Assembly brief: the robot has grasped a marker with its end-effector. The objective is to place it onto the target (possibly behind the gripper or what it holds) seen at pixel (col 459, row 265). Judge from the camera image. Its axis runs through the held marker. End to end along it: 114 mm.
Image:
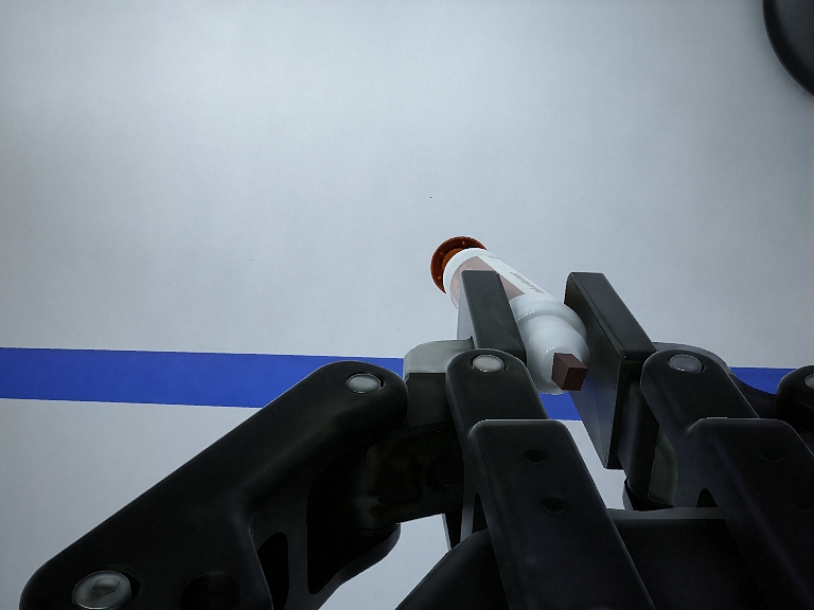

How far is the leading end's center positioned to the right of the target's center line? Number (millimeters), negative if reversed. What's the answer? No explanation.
5
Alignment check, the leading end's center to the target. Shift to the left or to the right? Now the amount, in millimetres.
Left, 5 mm
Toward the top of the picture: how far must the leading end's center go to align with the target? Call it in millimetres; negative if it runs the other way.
4
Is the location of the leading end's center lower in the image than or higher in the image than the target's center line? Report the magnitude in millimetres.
Lower, 4 mm
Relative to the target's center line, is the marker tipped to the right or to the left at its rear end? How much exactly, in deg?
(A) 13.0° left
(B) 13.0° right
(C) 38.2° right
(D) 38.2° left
B
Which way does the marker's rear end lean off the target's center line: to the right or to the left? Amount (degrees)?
Right, 13.0°
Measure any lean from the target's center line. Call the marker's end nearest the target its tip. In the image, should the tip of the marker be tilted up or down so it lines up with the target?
down
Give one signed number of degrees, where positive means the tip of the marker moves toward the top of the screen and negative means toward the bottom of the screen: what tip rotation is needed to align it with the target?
-12.7
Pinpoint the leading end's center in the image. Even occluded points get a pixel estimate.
[473, 278]
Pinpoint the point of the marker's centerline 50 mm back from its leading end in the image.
[504, 309]
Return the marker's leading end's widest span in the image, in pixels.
62 px
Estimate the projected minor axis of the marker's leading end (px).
60 px
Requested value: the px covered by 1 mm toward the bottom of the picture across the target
3.5
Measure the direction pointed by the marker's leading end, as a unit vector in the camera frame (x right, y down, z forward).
[-0.06, -0.17, 0.98]
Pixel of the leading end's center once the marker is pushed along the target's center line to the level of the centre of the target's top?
[475, 279]
